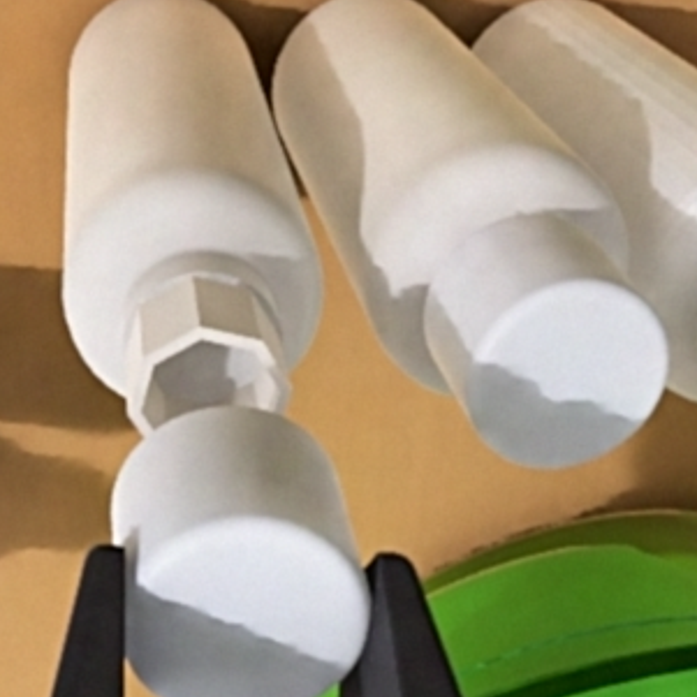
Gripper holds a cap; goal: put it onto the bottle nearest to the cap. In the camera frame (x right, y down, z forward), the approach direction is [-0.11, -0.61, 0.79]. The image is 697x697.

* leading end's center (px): (226, 505)
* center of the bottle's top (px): (211, 402)
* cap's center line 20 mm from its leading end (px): (244, 613)
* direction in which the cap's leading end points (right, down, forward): [-0.12, -0.58, 0.81]
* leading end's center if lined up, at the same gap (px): (225, 492)
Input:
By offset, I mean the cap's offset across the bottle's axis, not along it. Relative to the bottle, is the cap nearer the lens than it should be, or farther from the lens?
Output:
Farther
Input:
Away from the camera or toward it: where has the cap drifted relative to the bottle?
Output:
Away from it
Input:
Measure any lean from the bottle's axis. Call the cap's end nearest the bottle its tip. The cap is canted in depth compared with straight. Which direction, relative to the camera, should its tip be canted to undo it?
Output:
Toward the camera
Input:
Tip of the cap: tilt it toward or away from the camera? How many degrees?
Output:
Toward, 2°
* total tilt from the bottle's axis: 2°
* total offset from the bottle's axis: 2 mm
